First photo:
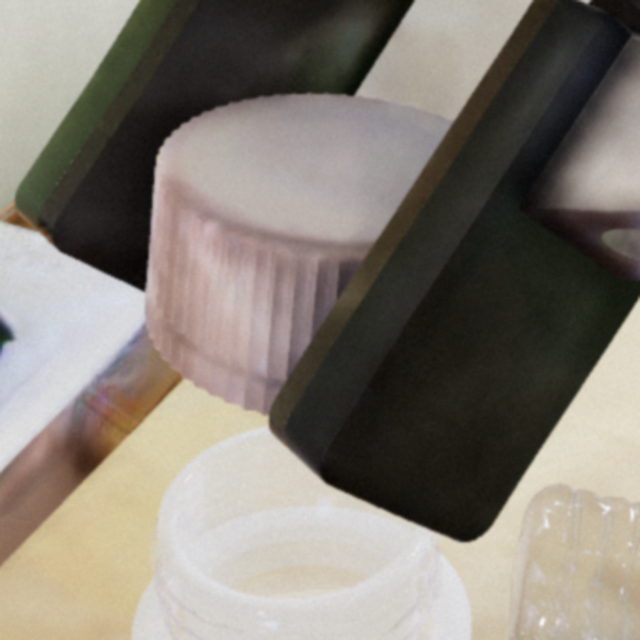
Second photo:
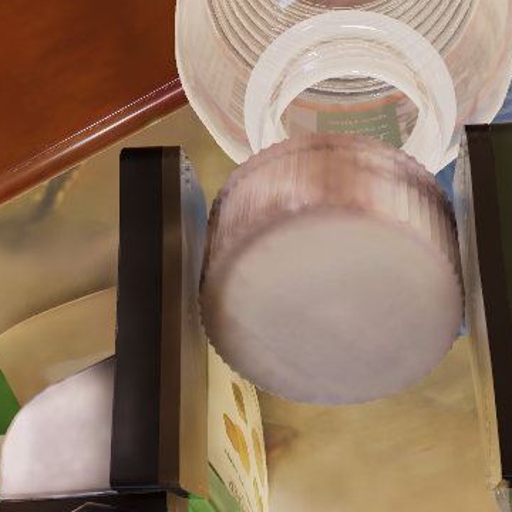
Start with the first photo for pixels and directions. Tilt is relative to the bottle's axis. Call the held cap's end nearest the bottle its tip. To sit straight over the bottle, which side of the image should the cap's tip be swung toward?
Right

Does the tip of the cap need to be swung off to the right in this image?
Yes.

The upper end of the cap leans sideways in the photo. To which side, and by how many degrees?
Right, 7°

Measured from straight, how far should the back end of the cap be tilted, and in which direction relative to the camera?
4°, toward the camera

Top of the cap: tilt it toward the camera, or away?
Toward

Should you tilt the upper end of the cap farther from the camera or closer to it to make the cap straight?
closer

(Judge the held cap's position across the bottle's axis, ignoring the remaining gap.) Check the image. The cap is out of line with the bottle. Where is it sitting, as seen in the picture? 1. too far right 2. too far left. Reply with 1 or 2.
1

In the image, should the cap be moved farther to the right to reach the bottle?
No

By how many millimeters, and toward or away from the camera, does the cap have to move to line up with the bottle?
1 mm away from the camera.

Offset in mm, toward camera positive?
1 mm

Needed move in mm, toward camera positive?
-1 mm
